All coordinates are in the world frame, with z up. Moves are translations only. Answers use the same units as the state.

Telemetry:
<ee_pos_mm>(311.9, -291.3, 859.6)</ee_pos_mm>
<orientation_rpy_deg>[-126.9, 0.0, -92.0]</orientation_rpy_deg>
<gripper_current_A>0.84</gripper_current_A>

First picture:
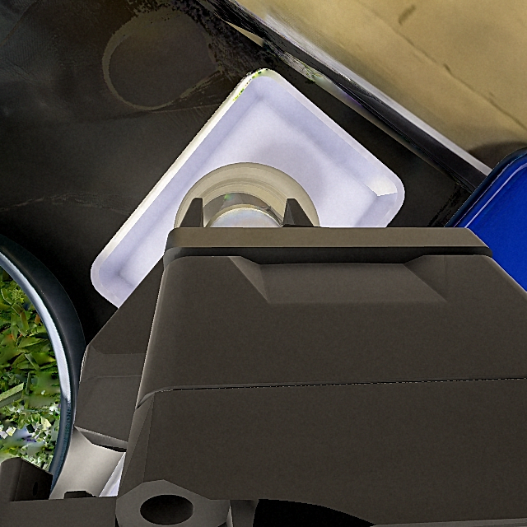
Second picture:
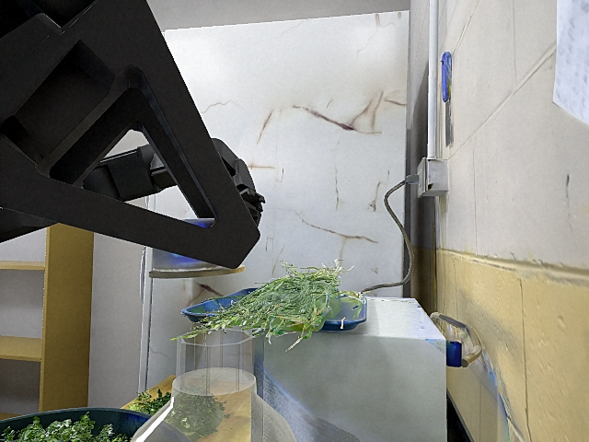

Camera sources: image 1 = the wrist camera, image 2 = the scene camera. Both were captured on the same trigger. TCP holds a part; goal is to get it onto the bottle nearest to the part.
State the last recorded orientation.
[-126.9, 0.0, -92.0]
